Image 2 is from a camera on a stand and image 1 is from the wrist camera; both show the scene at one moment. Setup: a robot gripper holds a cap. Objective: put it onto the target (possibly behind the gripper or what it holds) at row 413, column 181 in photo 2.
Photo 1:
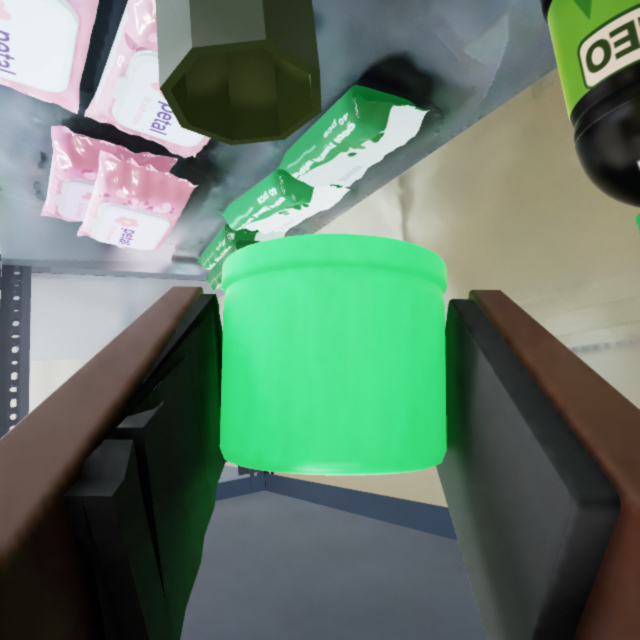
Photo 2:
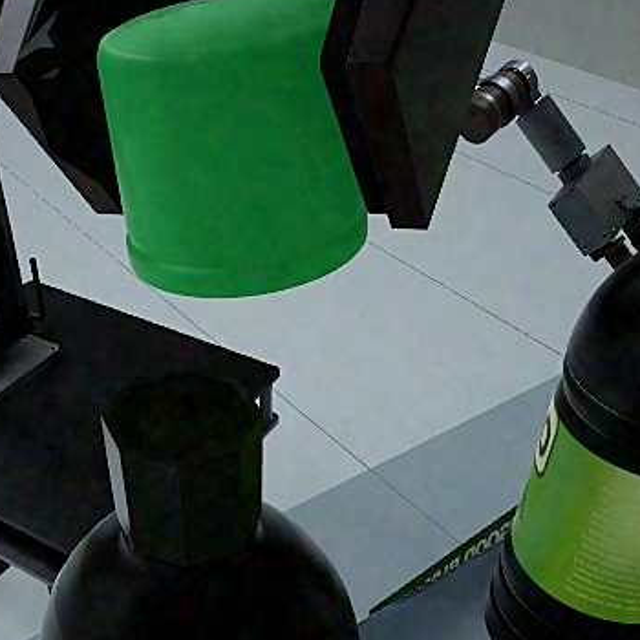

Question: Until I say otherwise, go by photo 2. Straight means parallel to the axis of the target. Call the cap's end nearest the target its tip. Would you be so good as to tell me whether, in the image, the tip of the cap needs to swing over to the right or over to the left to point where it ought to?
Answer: It needs to swing 5° over to the left.

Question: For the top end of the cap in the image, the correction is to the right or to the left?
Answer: right

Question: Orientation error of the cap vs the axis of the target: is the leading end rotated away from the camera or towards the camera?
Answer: Towards

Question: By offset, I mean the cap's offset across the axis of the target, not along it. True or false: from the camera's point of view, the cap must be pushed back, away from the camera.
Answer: True
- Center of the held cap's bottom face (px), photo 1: (333, 272)
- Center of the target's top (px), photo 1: (246, 101)
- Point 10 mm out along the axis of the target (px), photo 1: (251, 161)
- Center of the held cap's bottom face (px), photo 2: (247, 242)
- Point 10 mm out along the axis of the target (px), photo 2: (177, 359)
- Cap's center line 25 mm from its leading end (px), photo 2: (222, 20)
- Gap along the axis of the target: 28.9 mm
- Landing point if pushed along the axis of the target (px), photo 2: (248, 421)
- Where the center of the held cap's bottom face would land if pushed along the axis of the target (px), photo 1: (312, 86)

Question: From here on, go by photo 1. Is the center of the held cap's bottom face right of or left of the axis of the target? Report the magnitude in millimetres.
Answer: Right, 10.2 mm
